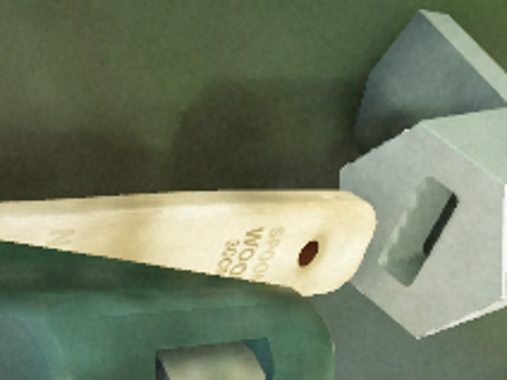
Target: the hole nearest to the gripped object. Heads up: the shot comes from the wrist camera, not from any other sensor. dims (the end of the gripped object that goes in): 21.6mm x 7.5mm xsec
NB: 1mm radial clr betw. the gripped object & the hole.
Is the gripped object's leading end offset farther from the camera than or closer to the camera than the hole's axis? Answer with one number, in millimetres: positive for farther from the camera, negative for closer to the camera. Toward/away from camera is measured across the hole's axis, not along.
+13
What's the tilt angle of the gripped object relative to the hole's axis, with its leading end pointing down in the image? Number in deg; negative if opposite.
+6
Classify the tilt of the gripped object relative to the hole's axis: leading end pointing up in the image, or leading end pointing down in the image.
Down
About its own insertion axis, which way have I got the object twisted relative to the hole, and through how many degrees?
Counterclockwise, through 8 degrees.
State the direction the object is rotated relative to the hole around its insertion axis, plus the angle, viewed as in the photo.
counterclockwise, 8°
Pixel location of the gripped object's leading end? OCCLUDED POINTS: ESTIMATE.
(357, 240)
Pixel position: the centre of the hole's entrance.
(417, 231)
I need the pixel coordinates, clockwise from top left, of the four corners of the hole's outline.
(426, 171), (461, 198), (409, 290), (375, 263)
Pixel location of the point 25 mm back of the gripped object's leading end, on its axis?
(283, 245)
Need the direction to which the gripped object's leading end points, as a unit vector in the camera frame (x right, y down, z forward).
[0.69, -0.02, 0.72]
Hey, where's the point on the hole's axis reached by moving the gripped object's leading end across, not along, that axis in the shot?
(411, 233)
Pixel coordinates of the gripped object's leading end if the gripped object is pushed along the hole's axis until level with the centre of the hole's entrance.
(363, 238)
